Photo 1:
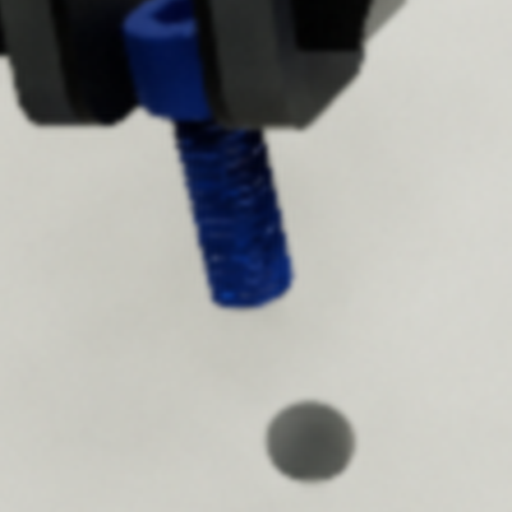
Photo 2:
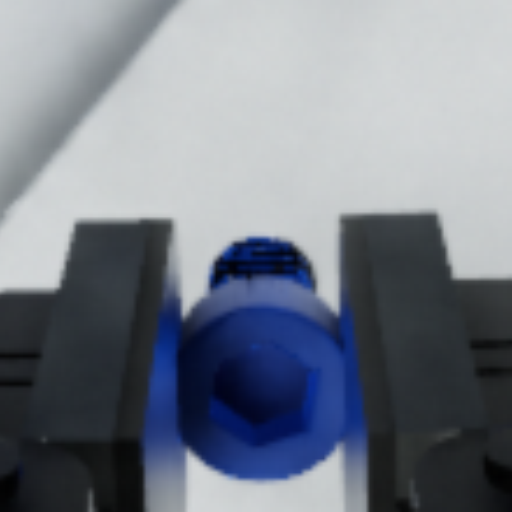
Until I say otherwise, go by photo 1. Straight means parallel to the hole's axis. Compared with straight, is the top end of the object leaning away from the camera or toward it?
Away

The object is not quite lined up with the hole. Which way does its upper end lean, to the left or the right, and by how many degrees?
To the left, 7°

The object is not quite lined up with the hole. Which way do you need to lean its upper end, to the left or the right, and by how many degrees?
To the right, 7°

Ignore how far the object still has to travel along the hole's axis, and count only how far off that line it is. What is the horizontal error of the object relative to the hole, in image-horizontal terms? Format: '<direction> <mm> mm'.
left 4.6 mm

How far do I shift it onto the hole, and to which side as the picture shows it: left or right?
4.6 mm to the right

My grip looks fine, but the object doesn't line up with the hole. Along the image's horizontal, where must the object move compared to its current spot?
To the right of it.

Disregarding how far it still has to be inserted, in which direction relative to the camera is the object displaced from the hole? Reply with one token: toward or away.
away

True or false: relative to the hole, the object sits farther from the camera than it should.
True

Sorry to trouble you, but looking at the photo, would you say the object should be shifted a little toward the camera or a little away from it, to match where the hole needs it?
toward
